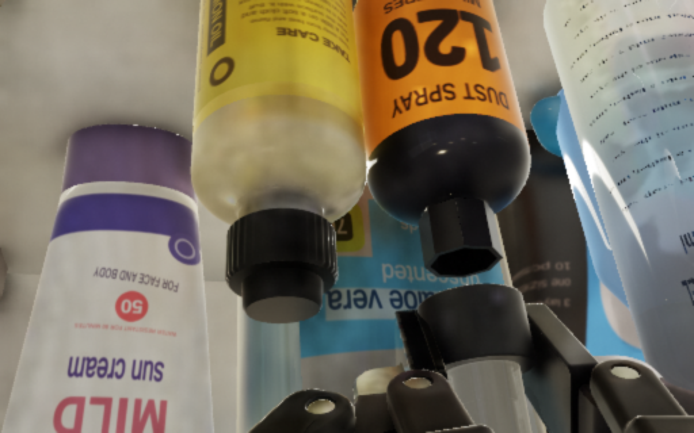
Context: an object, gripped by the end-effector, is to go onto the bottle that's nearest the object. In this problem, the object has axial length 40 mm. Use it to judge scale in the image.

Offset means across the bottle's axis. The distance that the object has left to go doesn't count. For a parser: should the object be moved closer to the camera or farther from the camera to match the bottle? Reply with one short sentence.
It should be moved farther from the camera.
